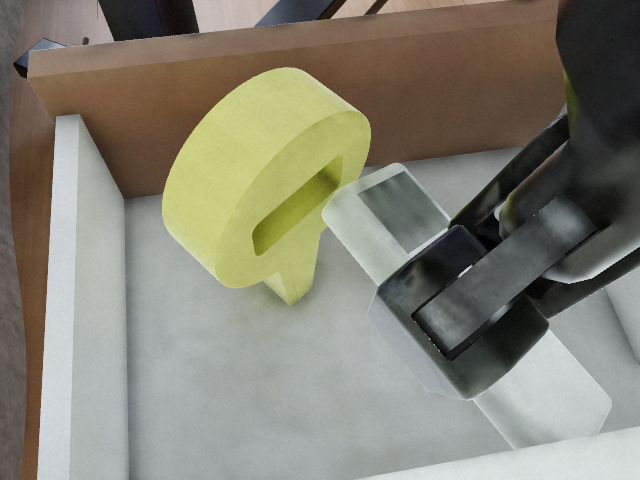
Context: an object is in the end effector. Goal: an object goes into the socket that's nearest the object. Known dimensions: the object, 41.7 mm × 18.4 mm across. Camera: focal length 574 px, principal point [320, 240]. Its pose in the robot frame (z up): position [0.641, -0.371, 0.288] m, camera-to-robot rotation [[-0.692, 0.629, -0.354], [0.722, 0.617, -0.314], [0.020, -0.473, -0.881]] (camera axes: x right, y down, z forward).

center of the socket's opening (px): [299, 205]
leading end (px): [358, 185]
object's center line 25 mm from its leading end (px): [400, 233]
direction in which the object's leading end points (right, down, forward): [-0.62, -0.76, 0.19]
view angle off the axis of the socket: 68 degrees
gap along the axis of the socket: 0.0083 m
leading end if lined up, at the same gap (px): [315, 219]
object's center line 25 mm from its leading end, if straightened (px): [408, 224]
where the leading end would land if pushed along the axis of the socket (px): [343, 172]

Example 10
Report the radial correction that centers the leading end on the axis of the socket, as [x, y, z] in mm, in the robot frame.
[24.2, 0.0, 3.4]

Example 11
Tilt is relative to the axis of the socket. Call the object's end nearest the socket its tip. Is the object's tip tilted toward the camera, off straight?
Yes.

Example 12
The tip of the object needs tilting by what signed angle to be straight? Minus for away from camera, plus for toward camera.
-6°

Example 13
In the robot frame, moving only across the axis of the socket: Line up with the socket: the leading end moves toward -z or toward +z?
+z

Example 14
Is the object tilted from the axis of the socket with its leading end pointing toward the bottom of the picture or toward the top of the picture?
up

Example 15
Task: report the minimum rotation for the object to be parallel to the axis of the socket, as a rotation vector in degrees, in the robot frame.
[10, 0, 7]

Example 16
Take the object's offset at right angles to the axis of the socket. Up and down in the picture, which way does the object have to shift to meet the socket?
Down

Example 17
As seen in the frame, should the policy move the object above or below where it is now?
Below

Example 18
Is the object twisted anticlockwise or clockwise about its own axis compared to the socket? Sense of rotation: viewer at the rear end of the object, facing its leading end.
clockwise

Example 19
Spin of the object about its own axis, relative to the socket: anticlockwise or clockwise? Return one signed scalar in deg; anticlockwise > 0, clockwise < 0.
-26

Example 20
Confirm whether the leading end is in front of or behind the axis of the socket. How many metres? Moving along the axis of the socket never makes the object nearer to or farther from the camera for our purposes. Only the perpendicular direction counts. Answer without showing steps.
0.0138 m behind

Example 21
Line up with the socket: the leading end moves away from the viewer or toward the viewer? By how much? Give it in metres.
0.0138 m toward

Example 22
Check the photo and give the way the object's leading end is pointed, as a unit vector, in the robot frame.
[-0.11, -0.98, 0.18]

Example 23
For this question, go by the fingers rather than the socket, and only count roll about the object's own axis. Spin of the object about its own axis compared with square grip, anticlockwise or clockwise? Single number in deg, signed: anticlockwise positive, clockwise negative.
-20
